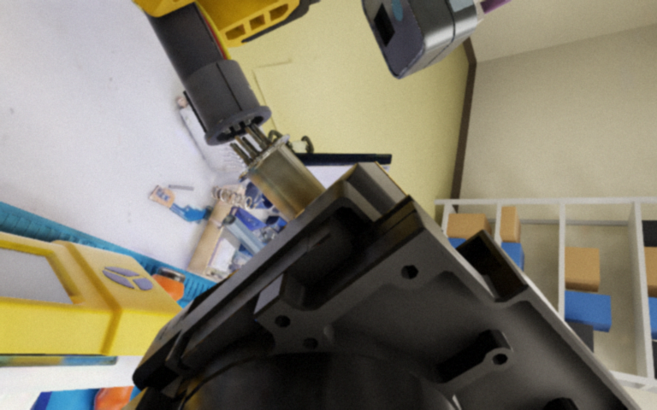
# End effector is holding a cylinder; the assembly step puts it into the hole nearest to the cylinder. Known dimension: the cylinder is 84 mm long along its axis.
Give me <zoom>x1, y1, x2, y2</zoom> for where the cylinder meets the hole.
<zoom>170, 80, 360, 270</zoom>
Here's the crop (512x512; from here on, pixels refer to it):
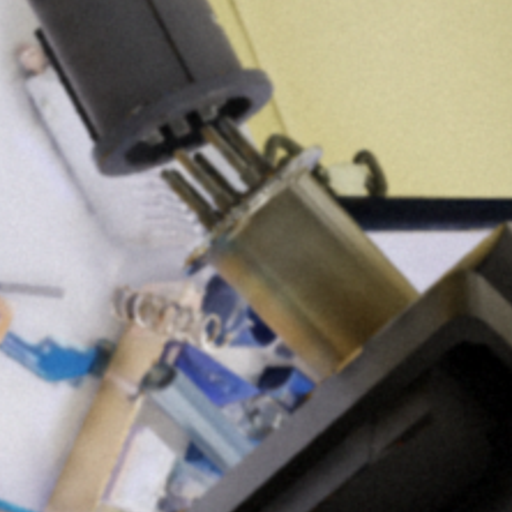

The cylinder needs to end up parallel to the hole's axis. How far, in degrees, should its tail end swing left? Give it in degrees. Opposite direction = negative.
16

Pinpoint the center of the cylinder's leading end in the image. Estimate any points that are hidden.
(192, 145)

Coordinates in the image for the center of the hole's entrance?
(188, 131)

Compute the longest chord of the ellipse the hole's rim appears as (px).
139 px

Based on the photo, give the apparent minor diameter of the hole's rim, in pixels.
32 px

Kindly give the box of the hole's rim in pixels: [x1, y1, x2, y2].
[124, 97, 250, 164]

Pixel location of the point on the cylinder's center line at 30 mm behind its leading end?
(327, 290)

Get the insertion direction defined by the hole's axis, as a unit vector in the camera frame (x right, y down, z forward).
[-0.46, -0.89, -0.07]

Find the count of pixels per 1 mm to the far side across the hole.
1.5

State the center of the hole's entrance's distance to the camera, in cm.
15.6 cm

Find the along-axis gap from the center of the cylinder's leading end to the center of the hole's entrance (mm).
2.7 mm

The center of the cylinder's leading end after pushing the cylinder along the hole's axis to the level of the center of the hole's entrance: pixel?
(183, 130)
